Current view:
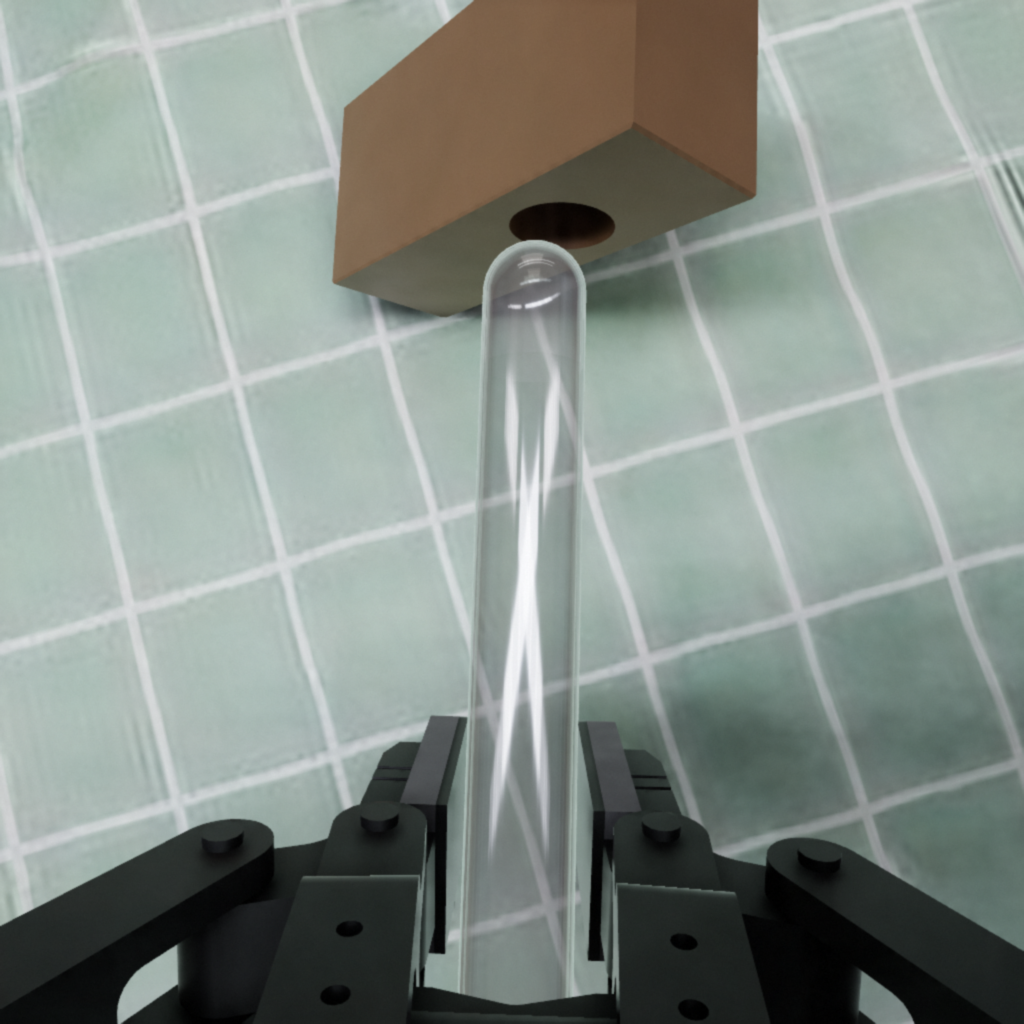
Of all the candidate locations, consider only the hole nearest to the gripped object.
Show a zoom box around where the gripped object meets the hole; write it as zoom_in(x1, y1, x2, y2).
zoom_in(300, 30, 880, 610)
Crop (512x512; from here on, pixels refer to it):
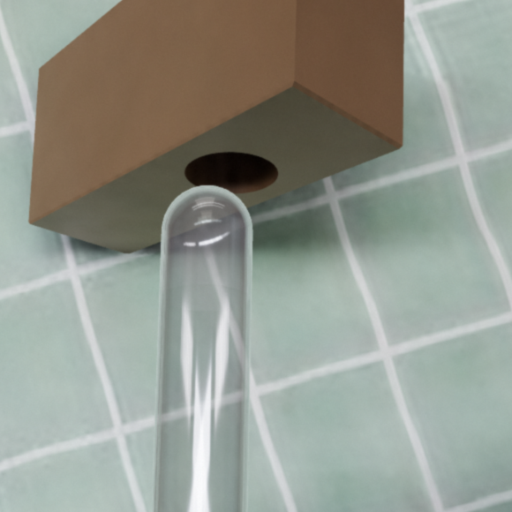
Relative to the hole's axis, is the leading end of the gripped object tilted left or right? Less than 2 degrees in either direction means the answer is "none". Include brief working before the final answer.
Leading end at x=208, y=190
50 mm back along its center line: x=201, y=420
If it were straight, that would be at x=198, y=421
The difference has a component of 3.2 px right
At about 4.86 px/mm, that's 3.2 / 4.86 = 0.7 mm
Its rear end leans asin(0.7 / 50) = 1° that way, so its leading end points left
Final answer: none
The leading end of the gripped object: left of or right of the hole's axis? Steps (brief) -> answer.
Leading end at x=208, y=190, hole at x=231, y=174
Gap along the axis ≈ 3.8 mm
Pushed straight in, it lands at x=208, y=173
Its miss has a component of 22.4 px left
Scale that way ≈ 4.66 px/mm
Offset = 22.4 / 4.66 = 4.8 mm
Final answer: left
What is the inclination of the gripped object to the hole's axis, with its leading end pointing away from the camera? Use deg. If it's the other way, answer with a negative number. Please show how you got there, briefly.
If it were straight, the gripped object would be seen about 66° from end-on
It's seen about 65° from end-on
Its rear end leans 66 - 65 = 1° towards the camera, so its leading end points away from the camera
Final answer: 1
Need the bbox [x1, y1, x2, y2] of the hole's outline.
[184, 152, 278, 193]
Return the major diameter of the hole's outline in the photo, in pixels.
93 px
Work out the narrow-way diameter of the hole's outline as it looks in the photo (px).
42 px
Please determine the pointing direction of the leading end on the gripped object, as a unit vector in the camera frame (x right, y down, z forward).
[0.03, -0.99, 0.14]
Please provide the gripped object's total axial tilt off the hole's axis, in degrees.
2 degrees
